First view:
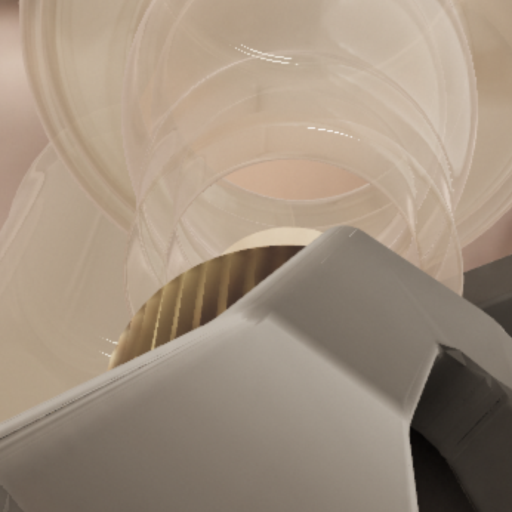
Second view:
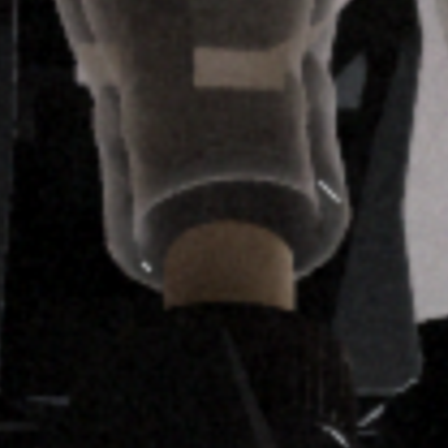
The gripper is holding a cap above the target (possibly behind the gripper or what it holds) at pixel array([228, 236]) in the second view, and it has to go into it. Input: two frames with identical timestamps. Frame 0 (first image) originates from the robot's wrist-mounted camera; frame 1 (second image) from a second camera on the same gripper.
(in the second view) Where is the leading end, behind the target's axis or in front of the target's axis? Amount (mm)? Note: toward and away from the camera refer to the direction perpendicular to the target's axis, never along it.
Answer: in front, 0.1 mm
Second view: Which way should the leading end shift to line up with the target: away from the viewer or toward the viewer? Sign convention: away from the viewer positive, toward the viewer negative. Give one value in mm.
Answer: 0.1
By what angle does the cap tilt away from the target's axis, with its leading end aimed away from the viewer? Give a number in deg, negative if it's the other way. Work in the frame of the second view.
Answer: 2
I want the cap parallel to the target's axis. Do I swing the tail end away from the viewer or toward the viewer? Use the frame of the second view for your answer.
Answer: away
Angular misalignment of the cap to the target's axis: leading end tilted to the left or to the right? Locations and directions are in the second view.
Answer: right
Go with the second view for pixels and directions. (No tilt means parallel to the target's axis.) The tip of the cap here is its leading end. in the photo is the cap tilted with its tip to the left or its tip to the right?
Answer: right
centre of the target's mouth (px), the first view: [291, 284]
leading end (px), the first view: [290, 300]
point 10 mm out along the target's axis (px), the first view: [290, 335]
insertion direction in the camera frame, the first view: [0.04, -0.33, 0.94]
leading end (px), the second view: [229, 255]
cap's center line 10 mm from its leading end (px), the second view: [228, 326]
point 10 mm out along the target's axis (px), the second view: [236, 306]
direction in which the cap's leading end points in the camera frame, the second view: [0.06, -0.83, 0.55]
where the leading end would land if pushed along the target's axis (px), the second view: [226, 235]
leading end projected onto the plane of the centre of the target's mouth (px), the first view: [290, 287]
